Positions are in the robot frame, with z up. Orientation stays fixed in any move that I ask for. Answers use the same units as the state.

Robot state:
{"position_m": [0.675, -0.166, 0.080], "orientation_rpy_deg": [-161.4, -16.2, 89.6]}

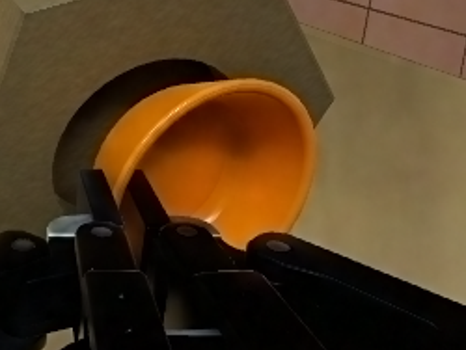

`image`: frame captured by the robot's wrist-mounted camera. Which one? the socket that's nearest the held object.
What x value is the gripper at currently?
0.675
